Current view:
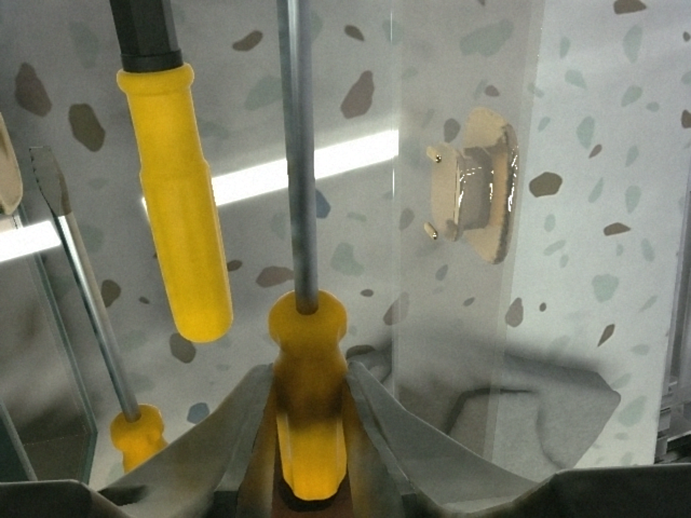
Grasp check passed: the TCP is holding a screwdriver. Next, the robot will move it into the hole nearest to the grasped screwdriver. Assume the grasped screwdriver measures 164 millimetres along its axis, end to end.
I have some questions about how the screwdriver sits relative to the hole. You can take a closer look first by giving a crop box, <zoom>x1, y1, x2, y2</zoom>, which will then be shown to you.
<zoom>190, 198, 510, 518</zoom>
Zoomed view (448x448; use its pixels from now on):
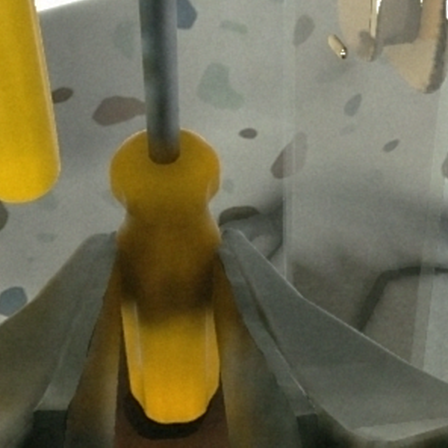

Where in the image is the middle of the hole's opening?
(167,402)

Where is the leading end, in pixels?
(175,387)

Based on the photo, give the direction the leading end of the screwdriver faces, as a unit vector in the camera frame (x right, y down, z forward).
[-0.01, 0.77, 0.64]

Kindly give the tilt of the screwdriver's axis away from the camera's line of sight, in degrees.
30°

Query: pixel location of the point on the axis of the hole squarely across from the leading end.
(166,388)

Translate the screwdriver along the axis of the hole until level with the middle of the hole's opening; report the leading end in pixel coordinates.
(175,401)

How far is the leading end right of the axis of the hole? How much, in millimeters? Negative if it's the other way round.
2

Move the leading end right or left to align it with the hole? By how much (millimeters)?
left, 2 mm

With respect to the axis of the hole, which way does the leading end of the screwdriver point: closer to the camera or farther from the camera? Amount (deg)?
farther, 11°

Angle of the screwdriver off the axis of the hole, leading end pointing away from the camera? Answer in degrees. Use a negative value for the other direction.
11

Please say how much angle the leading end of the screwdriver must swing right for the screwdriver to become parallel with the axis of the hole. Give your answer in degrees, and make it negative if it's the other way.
0
